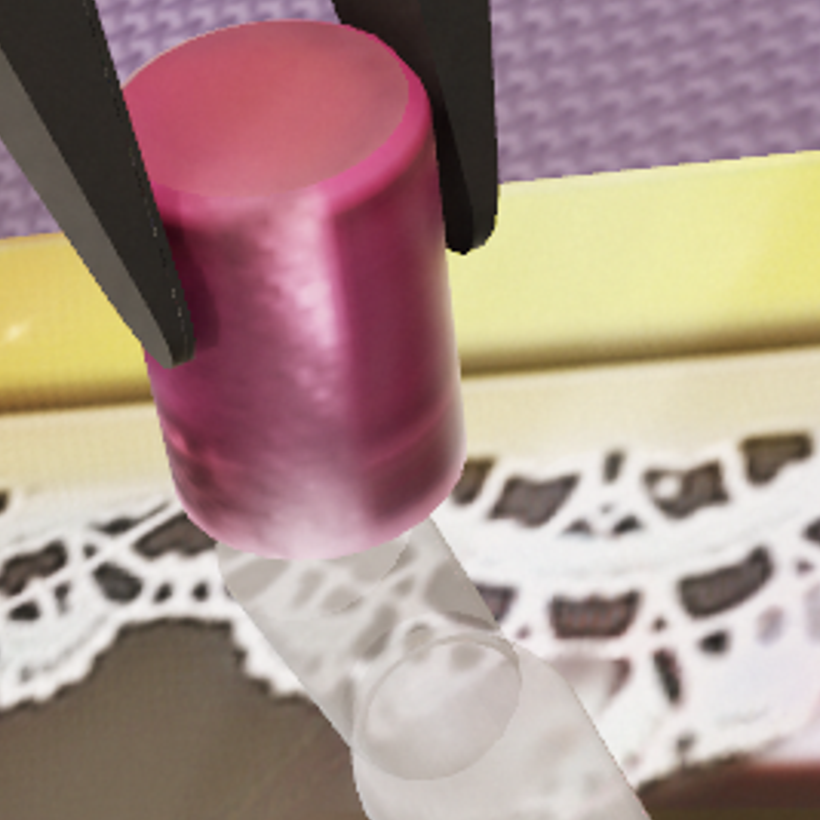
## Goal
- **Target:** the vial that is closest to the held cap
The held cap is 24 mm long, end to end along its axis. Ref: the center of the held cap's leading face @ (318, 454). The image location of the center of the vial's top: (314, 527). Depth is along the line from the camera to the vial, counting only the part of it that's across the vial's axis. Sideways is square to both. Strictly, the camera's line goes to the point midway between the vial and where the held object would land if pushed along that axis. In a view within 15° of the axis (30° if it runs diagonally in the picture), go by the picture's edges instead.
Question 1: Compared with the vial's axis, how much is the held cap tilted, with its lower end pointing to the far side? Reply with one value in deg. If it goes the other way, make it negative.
-4
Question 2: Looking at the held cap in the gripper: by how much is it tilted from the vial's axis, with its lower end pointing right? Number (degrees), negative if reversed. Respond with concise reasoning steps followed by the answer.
Lower end at (318, 454)
20 mm back along its center line: (270, 164)
If it were straight, that would be at (173, 235)
The difference has a component of 121.1 px right
At about 19.93 px/mm, that's 121.1 / 19.93 = 6.1 mm
Its tail end leans asin(6.1 / 20) = 18° that way, so its lower end points left
=> -18
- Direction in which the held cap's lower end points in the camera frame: [0.12, 0.70, 0.71]
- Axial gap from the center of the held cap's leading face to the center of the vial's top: 6.3 mm
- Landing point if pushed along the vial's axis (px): (357, 512)
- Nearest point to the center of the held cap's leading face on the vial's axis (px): (273, 469)
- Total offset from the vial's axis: 2.8 mm
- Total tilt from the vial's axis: 18°
